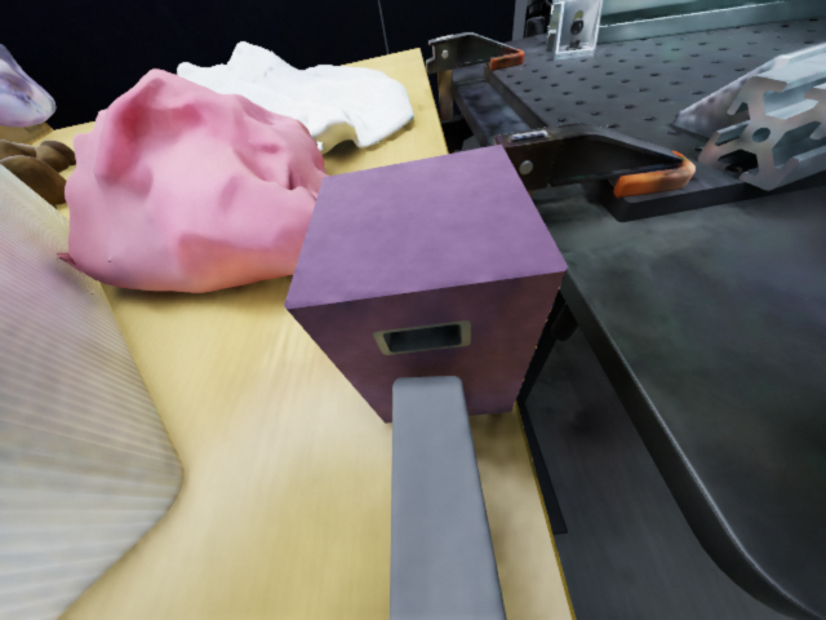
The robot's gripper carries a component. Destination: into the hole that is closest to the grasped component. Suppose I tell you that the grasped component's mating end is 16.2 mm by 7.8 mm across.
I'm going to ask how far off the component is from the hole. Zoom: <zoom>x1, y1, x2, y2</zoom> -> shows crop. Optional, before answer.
<zoom>210, 220, 610, 620</zoom>
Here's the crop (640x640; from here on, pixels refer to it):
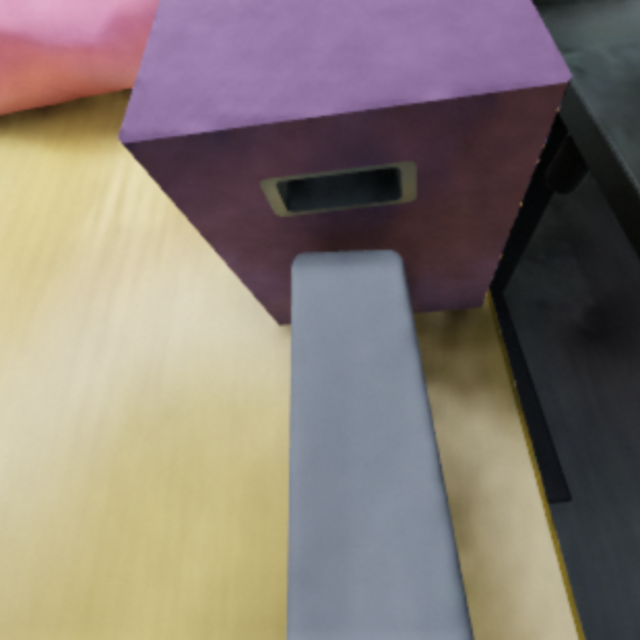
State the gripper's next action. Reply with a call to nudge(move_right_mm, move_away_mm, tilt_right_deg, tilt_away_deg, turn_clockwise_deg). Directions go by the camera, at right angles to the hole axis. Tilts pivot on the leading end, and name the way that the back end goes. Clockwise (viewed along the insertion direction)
nudge(0.0, -11.2, 0, 10, -2)
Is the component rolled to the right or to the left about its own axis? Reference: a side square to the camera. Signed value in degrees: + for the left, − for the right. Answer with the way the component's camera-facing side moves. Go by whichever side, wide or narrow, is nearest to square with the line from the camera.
3
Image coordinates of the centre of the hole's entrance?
(340, 191)
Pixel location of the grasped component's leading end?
(345, 260)
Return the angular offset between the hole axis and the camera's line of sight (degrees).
59
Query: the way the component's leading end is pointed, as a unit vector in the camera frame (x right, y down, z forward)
[-0.03, -0.68, 0.73]
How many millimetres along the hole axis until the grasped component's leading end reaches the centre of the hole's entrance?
6 mm
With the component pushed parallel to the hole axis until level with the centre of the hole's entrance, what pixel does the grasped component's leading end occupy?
(343, 227)
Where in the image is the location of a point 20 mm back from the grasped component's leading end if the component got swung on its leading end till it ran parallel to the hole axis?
(357, 411)
